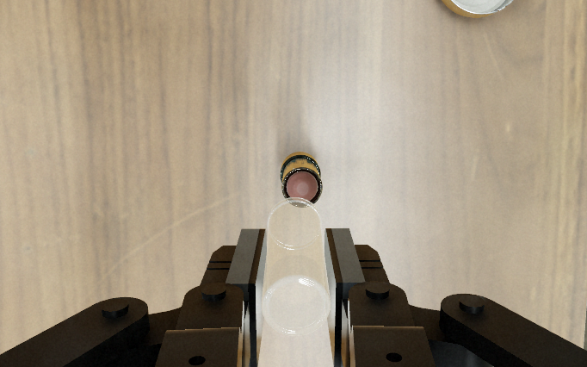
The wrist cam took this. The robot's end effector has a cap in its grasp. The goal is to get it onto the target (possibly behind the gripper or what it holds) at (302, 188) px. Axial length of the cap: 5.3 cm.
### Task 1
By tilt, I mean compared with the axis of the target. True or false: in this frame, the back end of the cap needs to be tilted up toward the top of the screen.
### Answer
True
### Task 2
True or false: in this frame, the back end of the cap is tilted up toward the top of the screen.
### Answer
False
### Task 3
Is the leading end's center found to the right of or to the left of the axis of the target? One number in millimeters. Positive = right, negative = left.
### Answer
-2.9
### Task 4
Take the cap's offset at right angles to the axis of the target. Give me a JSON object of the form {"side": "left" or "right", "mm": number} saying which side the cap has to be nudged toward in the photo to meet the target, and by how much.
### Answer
{"side": "right", "mm": 2.9}
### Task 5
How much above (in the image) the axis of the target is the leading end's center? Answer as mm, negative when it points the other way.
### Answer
-9.3
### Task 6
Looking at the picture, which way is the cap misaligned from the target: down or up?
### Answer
Down
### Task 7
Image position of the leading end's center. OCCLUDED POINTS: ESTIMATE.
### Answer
(294, 222)
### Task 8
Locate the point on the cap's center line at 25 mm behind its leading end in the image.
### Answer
(295, 256)
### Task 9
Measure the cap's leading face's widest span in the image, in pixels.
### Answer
54 px
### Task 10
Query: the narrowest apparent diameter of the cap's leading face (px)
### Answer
49 px
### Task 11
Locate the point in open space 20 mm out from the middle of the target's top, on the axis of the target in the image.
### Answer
(303, 197)
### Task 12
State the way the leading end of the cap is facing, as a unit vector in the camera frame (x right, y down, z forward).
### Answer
[-0.06, -0.31, 0.95]
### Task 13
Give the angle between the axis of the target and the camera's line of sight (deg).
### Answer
8°
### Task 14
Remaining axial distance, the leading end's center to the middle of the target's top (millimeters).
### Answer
Unclear from nearly end-on: probably 2 to 23 mm. A look from the side would help.
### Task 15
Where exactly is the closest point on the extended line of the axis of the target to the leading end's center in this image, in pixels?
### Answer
(303, 194)
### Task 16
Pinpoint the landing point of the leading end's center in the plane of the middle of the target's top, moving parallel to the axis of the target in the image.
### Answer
(294, 214)
